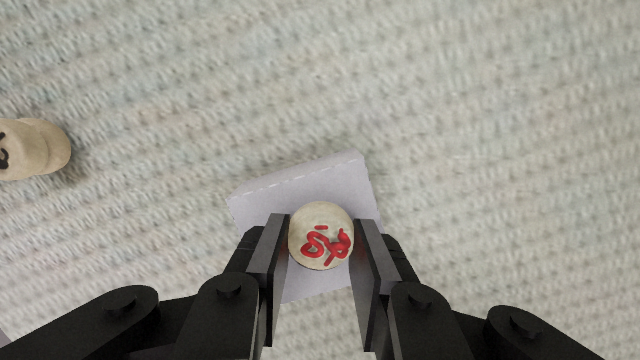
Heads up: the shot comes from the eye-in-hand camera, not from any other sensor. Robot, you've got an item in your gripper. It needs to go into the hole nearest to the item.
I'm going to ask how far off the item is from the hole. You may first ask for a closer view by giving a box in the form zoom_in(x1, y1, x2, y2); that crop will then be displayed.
zoom_in(250, 130, 410, 290)
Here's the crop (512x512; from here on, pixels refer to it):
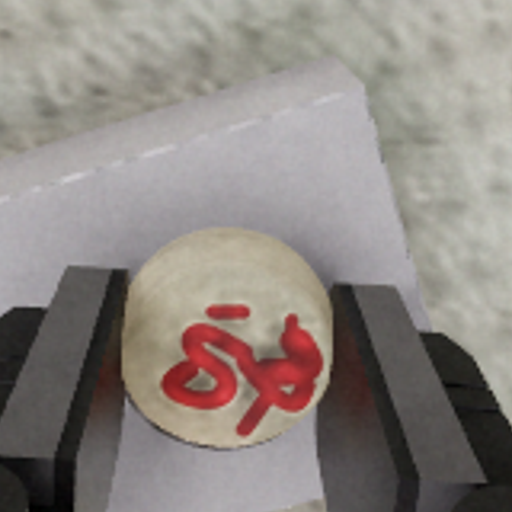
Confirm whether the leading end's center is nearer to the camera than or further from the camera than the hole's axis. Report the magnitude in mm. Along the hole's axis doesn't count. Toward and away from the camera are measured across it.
6.0 mm nearer
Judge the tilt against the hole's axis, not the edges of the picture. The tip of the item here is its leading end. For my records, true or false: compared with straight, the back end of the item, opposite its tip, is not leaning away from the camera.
False
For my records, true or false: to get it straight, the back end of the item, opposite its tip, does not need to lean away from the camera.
True
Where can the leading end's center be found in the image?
(226, 312)
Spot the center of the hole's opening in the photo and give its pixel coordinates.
(222, 352)
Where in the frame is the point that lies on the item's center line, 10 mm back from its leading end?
(226, 359)
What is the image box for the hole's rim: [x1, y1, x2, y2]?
[112, 248, 332, 450]
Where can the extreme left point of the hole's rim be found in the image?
(112, 352)
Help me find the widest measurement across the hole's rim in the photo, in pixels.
220
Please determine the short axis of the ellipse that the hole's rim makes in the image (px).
201
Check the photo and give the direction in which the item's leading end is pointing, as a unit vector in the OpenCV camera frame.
[0.00, -0.35, 0.94]
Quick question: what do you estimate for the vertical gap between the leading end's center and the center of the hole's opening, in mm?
1.7
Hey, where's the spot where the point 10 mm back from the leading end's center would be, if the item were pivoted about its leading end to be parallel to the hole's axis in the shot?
(226, 350)
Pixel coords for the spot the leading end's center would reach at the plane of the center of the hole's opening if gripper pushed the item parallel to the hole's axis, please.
(226, 306)
